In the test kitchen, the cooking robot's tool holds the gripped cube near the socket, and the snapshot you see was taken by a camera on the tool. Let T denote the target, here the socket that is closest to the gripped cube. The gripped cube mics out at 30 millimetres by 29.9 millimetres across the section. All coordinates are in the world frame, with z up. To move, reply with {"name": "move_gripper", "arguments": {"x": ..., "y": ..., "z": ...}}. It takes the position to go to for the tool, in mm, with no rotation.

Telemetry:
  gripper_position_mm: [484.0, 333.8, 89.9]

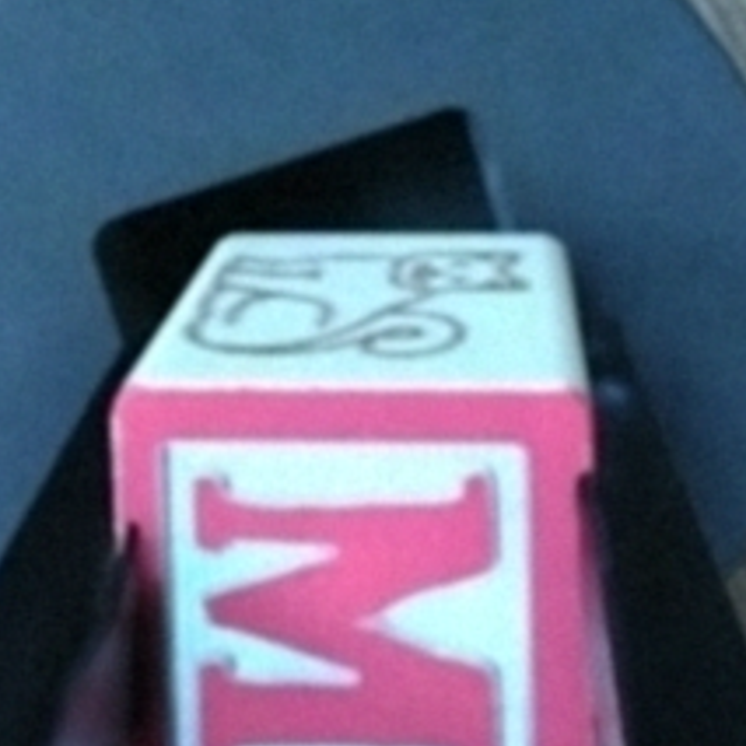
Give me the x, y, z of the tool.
[484.0, 333.8, 89.9]
